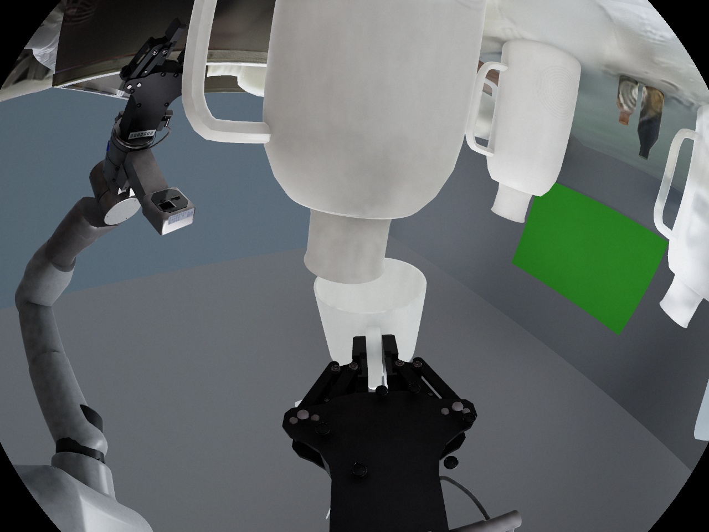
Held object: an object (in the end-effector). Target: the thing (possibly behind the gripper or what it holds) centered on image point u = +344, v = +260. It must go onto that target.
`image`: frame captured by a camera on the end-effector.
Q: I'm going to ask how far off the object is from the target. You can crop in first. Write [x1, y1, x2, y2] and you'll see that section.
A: [280, 160, 520, 400]
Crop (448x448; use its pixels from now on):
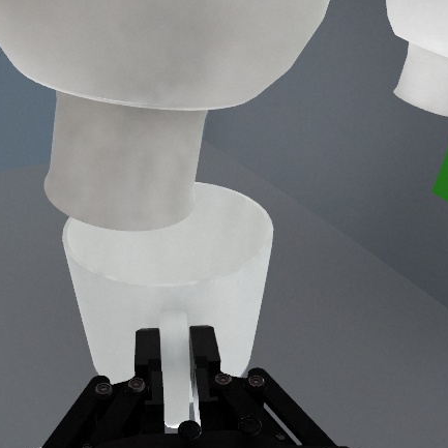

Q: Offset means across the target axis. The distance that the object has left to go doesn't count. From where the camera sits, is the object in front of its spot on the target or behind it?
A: behind

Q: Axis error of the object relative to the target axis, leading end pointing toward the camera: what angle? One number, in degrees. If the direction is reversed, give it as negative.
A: -3

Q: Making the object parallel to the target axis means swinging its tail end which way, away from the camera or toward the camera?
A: Away
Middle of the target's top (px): x=120, y=188
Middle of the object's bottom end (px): x=167, y=224
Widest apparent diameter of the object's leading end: 210 px
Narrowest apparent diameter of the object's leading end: 105 px
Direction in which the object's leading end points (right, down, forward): [-0.06, -0.90, -0.44]
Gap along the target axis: 16.8 mm
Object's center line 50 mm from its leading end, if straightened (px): x=151, y=309
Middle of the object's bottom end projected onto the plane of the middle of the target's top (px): x=174, y=190
